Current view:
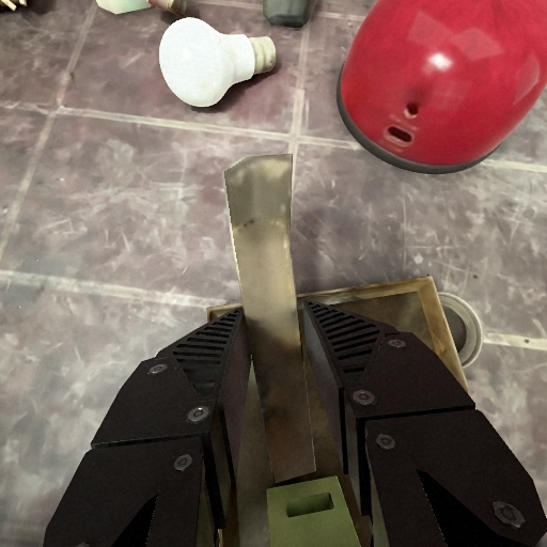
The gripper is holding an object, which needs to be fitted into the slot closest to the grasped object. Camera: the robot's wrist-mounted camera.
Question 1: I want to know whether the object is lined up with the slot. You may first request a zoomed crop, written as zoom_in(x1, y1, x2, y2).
zoom_in(230, 327, 450, 547)
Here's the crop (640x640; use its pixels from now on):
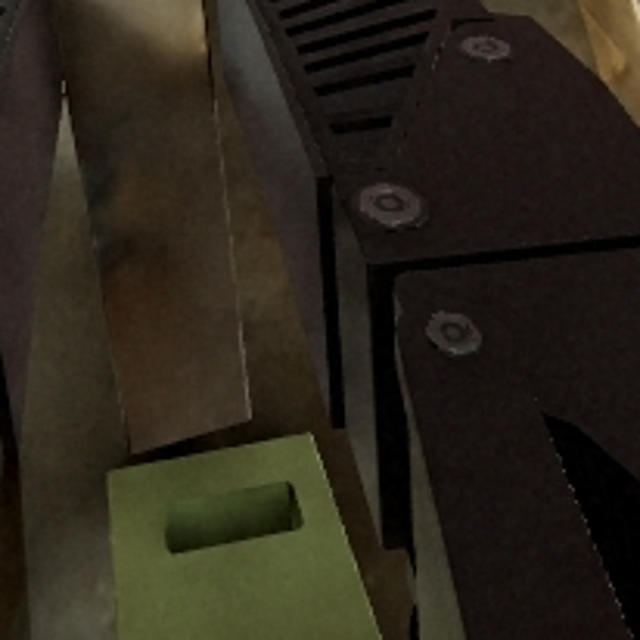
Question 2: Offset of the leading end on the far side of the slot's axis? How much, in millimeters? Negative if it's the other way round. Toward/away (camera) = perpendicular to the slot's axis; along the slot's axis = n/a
1
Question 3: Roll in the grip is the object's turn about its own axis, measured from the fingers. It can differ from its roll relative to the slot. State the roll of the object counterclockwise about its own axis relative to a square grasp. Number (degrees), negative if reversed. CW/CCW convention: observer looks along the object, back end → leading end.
7
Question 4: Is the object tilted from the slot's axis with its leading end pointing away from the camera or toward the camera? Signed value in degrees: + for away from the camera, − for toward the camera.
0
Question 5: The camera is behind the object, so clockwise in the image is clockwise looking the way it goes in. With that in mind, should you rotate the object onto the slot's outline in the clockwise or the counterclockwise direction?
Rotate it in the clockwise direction.
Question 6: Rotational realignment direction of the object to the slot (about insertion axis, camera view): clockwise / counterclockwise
clockwise
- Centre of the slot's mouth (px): (231, 516)
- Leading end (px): (187, 425)
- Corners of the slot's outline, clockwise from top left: (160, 504), (291, 479), (306, 528), (167, 555)
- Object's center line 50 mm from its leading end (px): (152, 168)
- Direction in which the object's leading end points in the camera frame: [0.13, 0.98, 0.18]
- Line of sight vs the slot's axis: 39°
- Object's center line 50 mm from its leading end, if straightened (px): (151, 168)
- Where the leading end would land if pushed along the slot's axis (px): (200, 517)
